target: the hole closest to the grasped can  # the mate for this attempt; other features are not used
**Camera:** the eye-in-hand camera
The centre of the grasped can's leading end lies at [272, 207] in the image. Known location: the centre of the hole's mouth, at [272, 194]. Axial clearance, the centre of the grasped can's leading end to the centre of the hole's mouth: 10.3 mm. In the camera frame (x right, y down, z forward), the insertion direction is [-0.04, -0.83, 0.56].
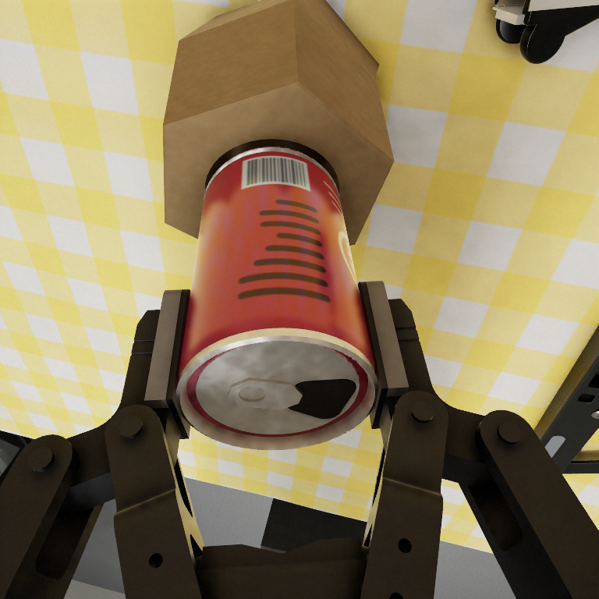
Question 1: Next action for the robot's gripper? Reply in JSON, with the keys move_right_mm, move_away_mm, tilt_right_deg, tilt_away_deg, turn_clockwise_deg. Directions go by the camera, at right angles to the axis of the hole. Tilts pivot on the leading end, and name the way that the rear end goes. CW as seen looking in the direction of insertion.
{"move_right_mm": 0.2, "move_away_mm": 3.5, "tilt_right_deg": -1, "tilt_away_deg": 11, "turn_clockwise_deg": 0}
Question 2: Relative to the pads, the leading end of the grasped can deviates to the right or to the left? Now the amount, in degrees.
0.2 deg left
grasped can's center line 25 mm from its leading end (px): [273, 249]
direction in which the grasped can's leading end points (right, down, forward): [-0.06, -0.71, 0.70]
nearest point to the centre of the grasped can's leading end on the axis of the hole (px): [273, 213]
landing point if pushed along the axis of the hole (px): [272, 188]
